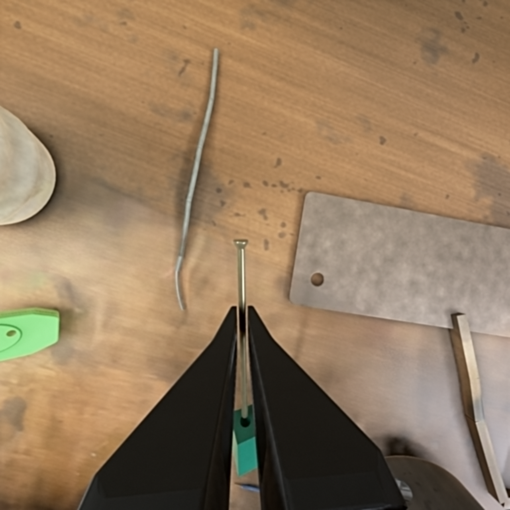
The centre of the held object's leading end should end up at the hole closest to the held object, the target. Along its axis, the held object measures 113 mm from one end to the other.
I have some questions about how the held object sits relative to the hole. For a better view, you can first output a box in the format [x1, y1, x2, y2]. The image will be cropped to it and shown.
[190, 350, 290, 450]
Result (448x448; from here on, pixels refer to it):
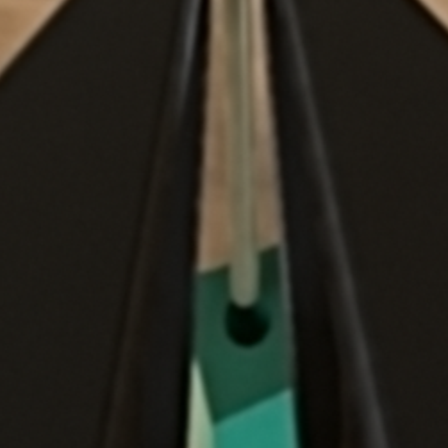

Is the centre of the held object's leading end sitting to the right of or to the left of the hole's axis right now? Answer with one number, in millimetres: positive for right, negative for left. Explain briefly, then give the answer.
Leading end at x=244, y=293, hole at x=247, y=318
Gap along the axis ≈ 2.5 mm
Pushed straight in, it lands at x=245, y=305
Its miss has a component of 2.6 px left
Scale that way ≈ 7.03 px/mm
Offset = 2.6 / 7.03 = 0.4 mm
Answer: -0.4

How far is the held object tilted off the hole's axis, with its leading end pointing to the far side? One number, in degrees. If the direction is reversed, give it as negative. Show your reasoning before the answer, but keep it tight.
If it were straight, the held object would be seen about 34° from end-on
It's seen about 36° from end-on
Its tail end leans 36 - 34 = 2° to the far side, so its leading end points to the near side
Answer: -2

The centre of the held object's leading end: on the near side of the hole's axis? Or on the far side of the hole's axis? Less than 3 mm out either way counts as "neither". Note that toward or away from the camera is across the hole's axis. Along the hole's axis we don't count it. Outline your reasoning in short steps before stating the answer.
Leading end at x=244, y=293, hole at x=247, y=318
Gap along the axis ≈ 2.5 mm
Pushed straight in, it lands at x=245, y=305
Its miss has a component of 12.9 px to the far side
Scale that way ≈ 7.78 px/mm
Offset = 12.9 / 7.78 = 1.7 mm
Answer: neither

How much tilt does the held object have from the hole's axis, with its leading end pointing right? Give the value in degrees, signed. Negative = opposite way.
0
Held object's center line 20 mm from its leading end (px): x=242, y=180
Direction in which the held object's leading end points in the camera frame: [0.01, 0.97, 0.23]
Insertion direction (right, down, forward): [0.00, 0.96, 0.28]
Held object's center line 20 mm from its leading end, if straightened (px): x=242, y=186
